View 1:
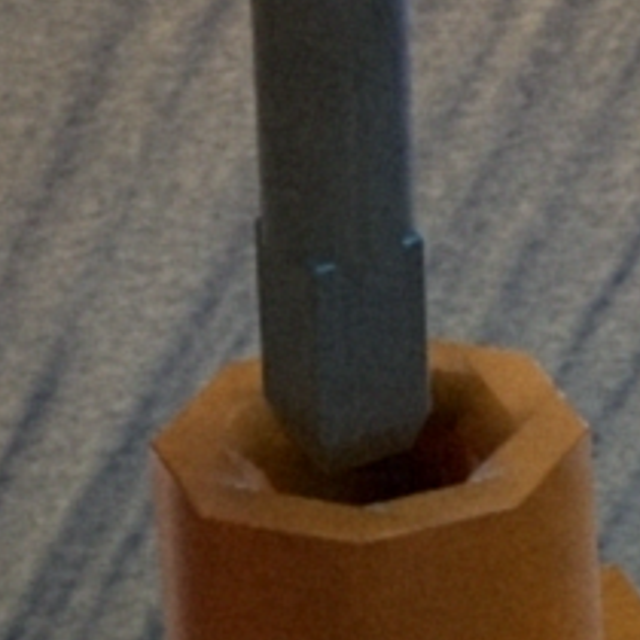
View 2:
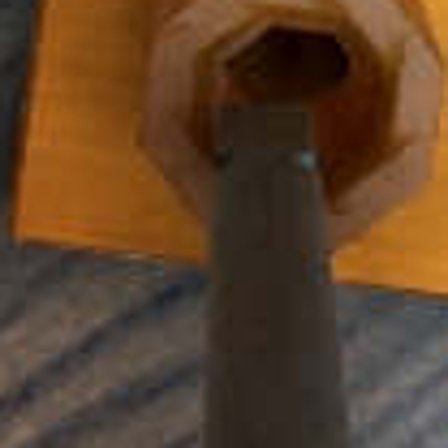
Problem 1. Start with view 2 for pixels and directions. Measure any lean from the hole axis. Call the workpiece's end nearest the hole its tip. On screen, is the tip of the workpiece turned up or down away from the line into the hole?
up
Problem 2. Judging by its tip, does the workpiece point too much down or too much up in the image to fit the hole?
up
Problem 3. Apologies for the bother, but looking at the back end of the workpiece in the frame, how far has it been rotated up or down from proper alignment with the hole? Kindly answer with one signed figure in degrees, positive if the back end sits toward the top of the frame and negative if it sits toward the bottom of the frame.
-4°
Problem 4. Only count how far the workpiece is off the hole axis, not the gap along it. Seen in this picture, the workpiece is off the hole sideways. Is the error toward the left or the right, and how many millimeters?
Toward the left, 2.6 mm
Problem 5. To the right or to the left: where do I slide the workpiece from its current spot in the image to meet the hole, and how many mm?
To the right, 2.6 mm
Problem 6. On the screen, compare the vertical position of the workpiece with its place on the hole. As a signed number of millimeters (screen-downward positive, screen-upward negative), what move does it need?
-2.2 mm
